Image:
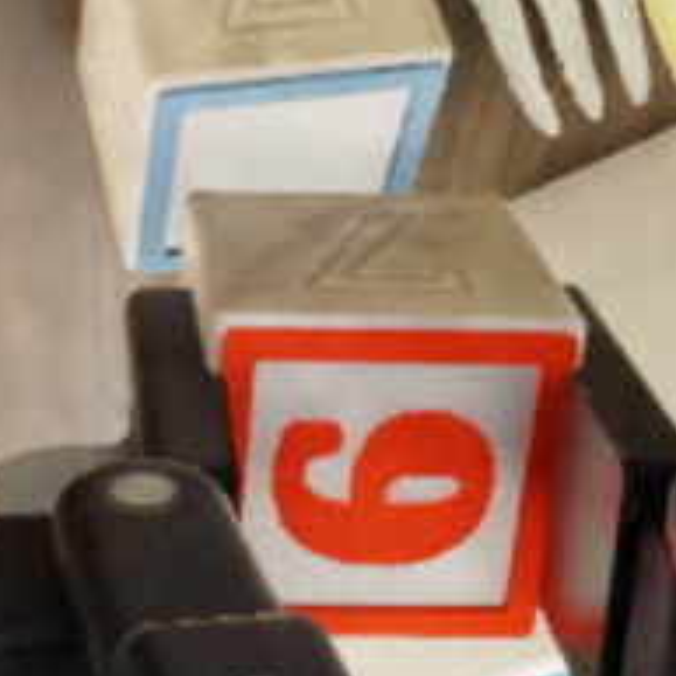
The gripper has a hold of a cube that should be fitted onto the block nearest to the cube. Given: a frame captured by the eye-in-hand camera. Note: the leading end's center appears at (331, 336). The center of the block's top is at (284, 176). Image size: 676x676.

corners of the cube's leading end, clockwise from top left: (182, 186), (505, 192), (470, 475), (167, 471)
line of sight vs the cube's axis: 26 deg

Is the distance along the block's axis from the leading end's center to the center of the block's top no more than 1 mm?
no
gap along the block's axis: 16 mm
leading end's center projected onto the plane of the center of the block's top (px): (290, 205)
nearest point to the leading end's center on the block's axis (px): (326, 309)

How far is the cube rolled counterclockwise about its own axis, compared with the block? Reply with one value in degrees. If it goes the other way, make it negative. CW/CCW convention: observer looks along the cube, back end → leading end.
-2

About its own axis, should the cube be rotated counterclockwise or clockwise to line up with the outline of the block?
counterclockwise

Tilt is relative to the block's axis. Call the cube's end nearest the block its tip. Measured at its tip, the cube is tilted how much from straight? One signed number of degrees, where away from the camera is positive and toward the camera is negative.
+34°

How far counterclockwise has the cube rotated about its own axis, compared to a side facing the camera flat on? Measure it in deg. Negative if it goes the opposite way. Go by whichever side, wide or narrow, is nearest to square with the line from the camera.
-22

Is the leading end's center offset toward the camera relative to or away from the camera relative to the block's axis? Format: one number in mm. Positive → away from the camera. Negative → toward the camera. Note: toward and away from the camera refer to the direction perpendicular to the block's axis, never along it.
5

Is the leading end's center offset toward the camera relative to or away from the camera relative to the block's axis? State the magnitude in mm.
away, 5 mm
